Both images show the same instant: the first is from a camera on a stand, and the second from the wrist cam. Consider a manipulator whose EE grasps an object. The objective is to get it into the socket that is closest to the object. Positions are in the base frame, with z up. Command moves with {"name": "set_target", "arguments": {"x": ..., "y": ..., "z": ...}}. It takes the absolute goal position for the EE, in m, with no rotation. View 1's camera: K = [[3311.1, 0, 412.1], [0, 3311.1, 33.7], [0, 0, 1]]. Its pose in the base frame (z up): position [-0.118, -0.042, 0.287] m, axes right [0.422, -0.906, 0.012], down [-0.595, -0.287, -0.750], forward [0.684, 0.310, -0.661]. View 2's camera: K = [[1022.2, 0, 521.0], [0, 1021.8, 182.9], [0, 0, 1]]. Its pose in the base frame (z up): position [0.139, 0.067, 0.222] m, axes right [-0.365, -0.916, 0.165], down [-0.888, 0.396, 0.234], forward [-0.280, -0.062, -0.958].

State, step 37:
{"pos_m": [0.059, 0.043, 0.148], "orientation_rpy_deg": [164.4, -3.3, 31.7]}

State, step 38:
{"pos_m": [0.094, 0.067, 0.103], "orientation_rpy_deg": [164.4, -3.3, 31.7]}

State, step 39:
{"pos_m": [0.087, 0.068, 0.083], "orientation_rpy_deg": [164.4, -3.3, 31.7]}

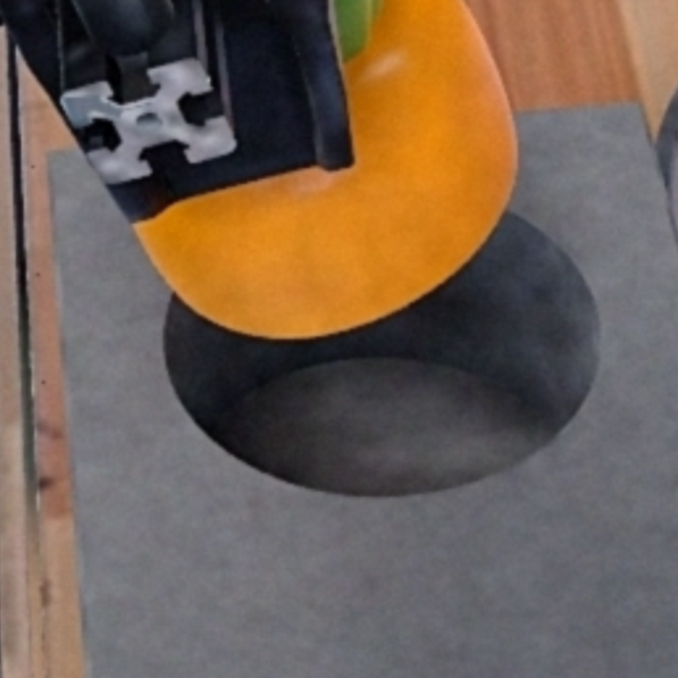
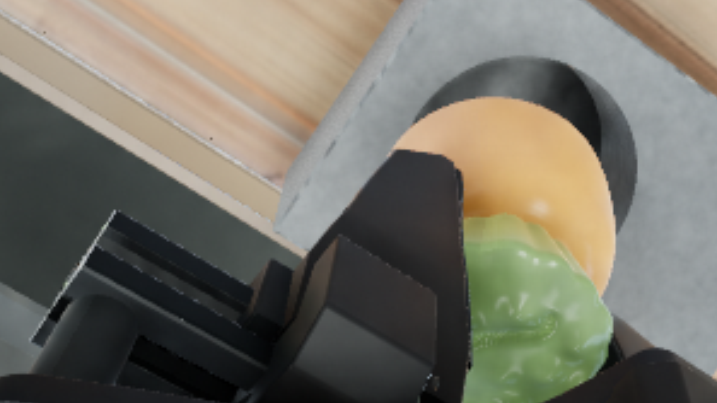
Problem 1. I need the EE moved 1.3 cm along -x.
{"name": "set_target", "arguments": {"x": 0.074, "y": 0.068, "z": 0.083}}

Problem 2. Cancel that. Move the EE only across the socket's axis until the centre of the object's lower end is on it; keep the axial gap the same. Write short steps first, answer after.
Now at [0.087, 0.068, 0.083]
Move by [-0.003, -0.007, 0.000]
x: 0.087 - 0.003 = 0.084
y: 0.068 - 0.007 = 0.061
z: 0.083 + 0.000 = 0.083
Final answer: {"name": "set_target", "arguments": {"x": 0.084, "y": 0.061, "z": 0.083}}

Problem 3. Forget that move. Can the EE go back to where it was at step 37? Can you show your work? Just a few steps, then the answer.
Now at [0.087, 0.068, 0.083]
Move by [-0.028, -0.025, 0.065]
x: 0.087 - 0.028 = 0.059
y: 0.068 - 0.025 = 0.043
z: 0.083 + 0.065 = 0.148
Final answer: {"name": "set_target", "arguments": {"x": 0.059, "y": 0.043, "z": 0.148}}
